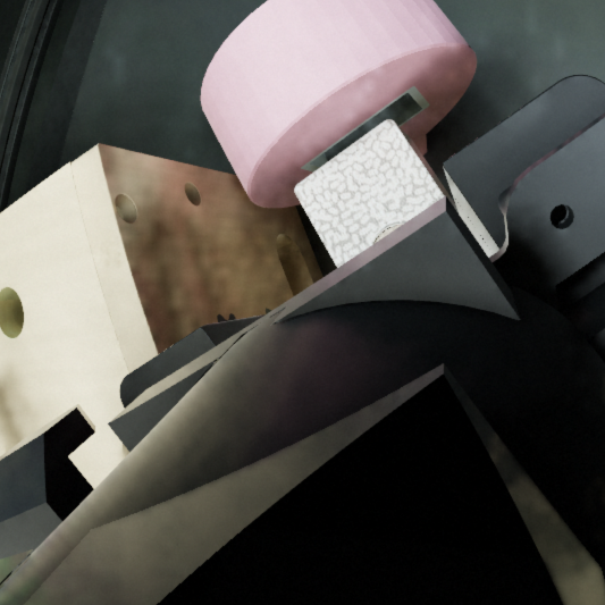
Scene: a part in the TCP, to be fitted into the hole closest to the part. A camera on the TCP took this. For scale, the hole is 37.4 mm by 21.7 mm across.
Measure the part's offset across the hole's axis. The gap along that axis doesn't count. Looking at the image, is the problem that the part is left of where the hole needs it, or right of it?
It's left of it.

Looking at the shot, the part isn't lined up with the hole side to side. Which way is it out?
Left

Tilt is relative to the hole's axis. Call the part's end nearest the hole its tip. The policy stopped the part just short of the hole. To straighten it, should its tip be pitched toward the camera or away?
Its tip should be pitched toward the camera.

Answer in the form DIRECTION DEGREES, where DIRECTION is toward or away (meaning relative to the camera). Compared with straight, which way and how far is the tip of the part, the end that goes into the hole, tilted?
away 5

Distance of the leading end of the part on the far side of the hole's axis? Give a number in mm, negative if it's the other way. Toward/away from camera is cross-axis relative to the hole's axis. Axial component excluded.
-4

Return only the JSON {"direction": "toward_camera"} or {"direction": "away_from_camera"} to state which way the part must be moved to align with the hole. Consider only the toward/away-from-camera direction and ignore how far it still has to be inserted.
{"direction": "away_from_camera"}

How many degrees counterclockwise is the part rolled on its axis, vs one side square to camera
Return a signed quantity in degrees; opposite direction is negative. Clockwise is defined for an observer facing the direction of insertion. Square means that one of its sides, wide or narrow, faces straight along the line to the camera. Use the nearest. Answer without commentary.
10
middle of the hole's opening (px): [368, 135]
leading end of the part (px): [352, 159]
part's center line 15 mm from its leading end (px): [376, 199]
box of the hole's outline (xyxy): [309, 91, 422, 172]
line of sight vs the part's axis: 67°
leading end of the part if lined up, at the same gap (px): [377, 148]
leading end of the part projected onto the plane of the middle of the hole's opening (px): [343, 145]
